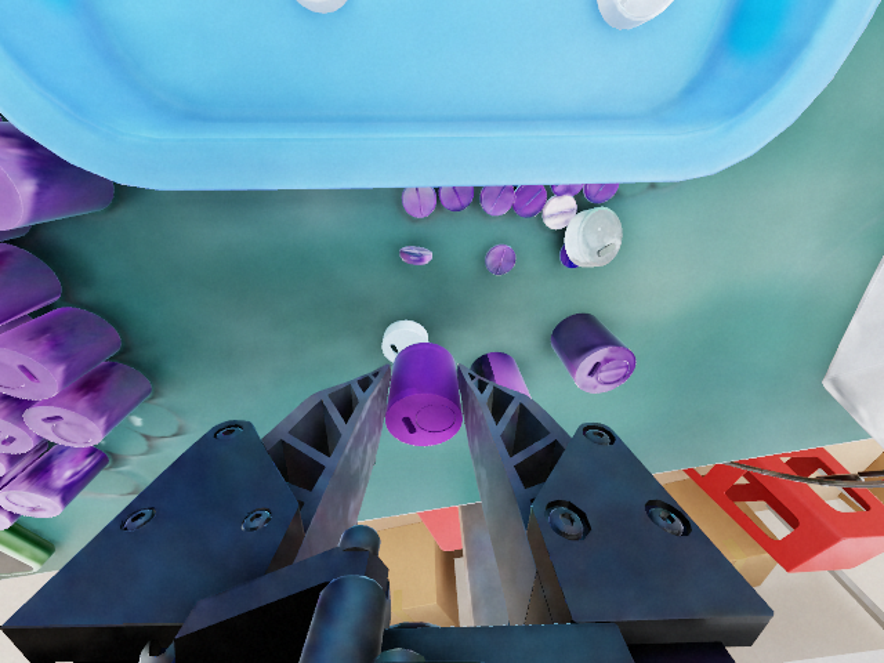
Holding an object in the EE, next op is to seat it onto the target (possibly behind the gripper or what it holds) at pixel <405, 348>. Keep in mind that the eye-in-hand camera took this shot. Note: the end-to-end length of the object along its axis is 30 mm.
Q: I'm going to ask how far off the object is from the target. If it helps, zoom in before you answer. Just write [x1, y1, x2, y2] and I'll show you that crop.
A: [340, 270, 500, 430]
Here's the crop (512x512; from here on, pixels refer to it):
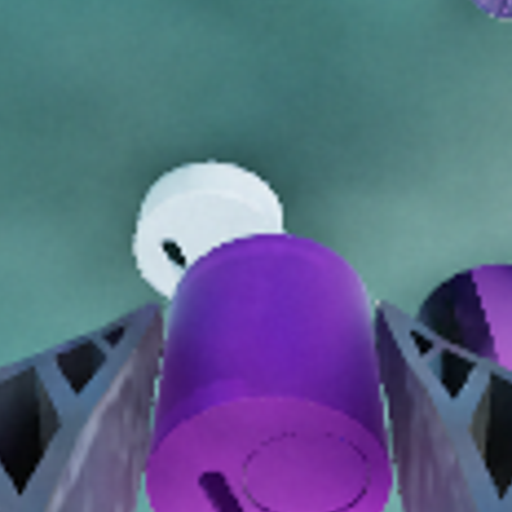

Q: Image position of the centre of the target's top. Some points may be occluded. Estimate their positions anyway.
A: [210, 251]

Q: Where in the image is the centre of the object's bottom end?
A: [270, 314]

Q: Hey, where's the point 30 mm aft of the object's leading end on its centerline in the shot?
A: [270, 487]

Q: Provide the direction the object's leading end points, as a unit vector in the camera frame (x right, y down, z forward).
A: [-0.05, -0.53, 0.84]

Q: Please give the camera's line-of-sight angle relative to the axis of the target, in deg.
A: 36°

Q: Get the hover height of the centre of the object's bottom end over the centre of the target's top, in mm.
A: 18 mm

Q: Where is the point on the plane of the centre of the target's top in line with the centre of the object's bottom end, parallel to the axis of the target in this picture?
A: [268, 238]

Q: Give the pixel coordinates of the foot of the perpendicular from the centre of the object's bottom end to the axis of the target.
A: [205, 328]

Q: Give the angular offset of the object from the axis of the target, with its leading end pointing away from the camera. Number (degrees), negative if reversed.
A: 0

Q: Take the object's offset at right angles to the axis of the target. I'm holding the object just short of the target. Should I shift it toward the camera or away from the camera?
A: I should shift it away from the camera.
